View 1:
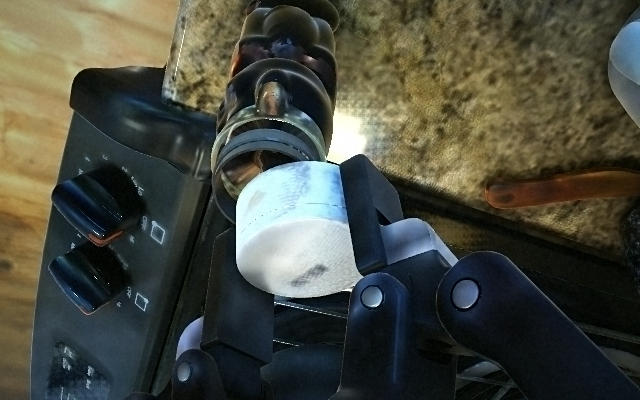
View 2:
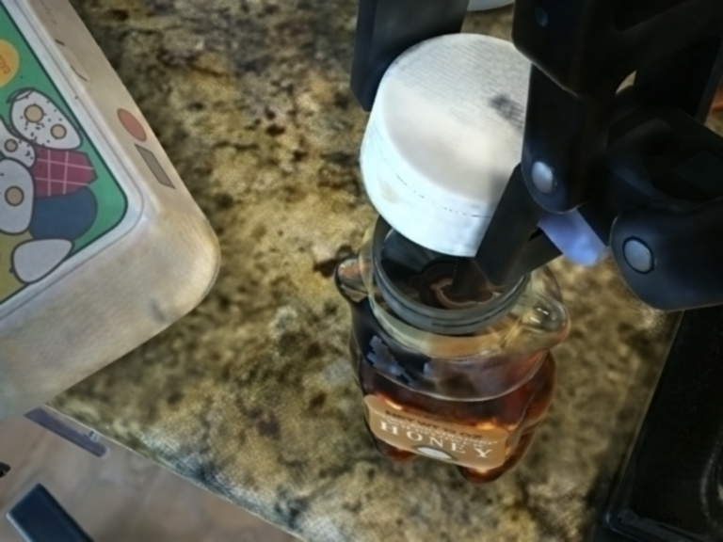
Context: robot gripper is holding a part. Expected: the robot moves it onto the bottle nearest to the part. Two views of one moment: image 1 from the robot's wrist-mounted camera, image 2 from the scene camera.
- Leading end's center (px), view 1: (305, 209)
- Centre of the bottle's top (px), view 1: (265, 193)
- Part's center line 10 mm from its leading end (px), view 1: (307, 236)
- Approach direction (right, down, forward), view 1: [-0.01, -0.59, 0.81]
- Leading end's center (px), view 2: (458, 169)
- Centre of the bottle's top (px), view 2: (452, 239)
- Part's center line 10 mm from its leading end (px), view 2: (469, 141)
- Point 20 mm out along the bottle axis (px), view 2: (452, 193)
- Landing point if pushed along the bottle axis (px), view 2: (457, 187)
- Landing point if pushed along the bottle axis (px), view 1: (305, 194)

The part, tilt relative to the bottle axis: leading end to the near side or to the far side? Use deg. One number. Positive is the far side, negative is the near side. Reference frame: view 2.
-4

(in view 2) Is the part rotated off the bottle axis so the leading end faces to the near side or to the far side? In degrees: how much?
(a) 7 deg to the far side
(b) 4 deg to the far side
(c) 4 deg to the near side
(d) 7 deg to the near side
c

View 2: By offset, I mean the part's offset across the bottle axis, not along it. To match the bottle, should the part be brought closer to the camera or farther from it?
Closer

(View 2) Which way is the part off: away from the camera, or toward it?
away

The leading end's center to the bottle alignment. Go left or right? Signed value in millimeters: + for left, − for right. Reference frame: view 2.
+0.9

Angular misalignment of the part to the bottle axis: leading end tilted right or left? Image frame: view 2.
Left

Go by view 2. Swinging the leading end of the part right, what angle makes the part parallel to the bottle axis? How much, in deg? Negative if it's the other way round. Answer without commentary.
+13
